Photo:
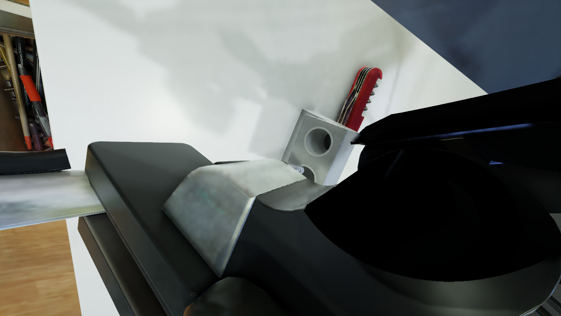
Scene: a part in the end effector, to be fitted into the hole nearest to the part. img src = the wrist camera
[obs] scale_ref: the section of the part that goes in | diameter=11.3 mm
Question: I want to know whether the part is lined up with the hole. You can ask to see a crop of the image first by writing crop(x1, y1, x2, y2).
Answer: crop(260, 110, 360, 210)
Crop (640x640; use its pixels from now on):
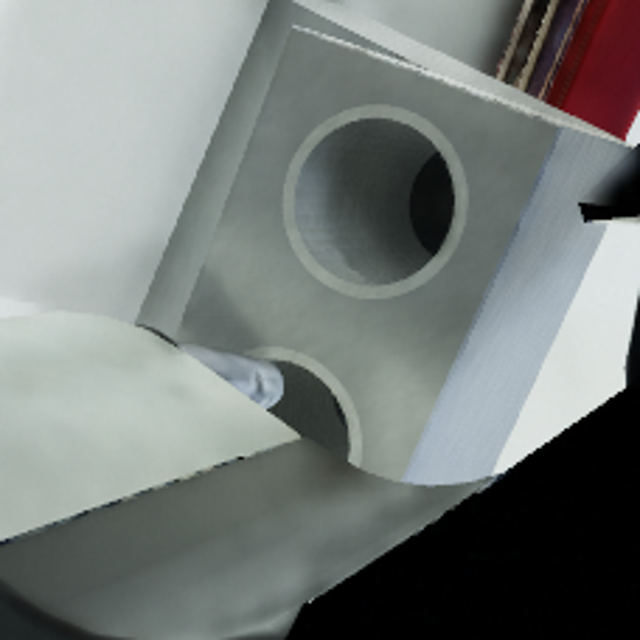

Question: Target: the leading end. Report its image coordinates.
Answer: [263, 384]

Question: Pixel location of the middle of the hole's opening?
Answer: [274, 438]

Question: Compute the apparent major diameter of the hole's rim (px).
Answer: 160 px

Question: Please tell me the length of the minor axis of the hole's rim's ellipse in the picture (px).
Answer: 142 px

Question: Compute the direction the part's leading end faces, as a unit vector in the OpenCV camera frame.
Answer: [0.59, 0.00, 0.81]

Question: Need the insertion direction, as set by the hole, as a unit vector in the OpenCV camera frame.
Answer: [0.51, -0.06, 0.86]

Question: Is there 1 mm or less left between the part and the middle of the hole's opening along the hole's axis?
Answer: yes

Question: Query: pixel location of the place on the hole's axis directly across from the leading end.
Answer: [271, 439]

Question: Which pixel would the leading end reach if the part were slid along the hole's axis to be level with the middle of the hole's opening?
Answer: [266, 383]

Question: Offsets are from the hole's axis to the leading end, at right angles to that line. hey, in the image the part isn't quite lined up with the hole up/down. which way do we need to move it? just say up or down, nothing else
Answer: down

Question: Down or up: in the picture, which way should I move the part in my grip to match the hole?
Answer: down

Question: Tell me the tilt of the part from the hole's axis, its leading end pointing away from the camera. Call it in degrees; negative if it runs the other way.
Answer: -4
